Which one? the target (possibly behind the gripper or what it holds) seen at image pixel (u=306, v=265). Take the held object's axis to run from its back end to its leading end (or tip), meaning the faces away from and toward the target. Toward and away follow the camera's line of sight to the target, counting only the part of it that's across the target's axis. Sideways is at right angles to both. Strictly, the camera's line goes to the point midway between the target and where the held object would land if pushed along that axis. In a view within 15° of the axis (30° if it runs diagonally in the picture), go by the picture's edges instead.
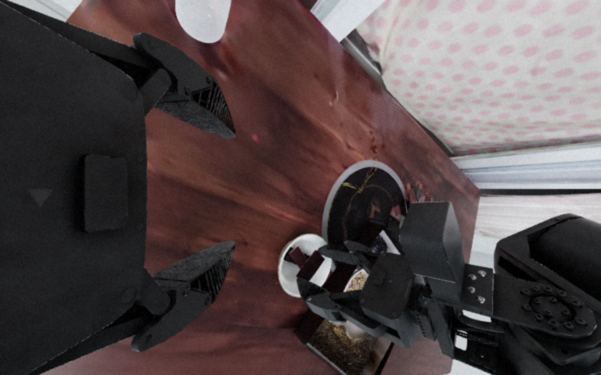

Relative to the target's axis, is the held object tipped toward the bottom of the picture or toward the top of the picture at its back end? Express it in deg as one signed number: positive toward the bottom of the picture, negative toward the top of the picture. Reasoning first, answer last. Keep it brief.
Leading end at (310, 267)
10 mm back along its center line: (312, 266)
If it were straight, that would be at (313, 269)
The difference has a component of 1.9 px toward the top of the picture
At about 0.62 px/mm, that's 1.9 / 0.62 = 3.1 mm
Its back end leans asin(3.1 / 10) = 18° that way, so its leading end points toward the bottom of the picture
So: -18

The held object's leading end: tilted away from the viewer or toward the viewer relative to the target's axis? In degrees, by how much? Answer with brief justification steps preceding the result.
Leading end at (310, 267)
10 mm back along its center line: (312, 266)
If it were straight, that would be at (313, 269)
The difference has a component of 1.7 px toward the viewer
At about 0.47 px/mm, that's 1.7 / 0.47 = 3.6 mm
Its back end leans asin(3.6 / 10) = 21° that way, so its leading end points away from the viewer
So: away, 21°

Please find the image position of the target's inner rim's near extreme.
(285, 252)

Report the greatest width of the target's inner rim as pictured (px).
60 px

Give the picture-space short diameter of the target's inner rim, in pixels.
46 px

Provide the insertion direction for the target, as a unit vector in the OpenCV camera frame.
[-0.51, 0.00, 0.86]

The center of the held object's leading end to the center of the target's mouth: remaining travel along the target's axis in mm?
Unclear from this far: roughly 0 to 31 mm. A closer look would help.
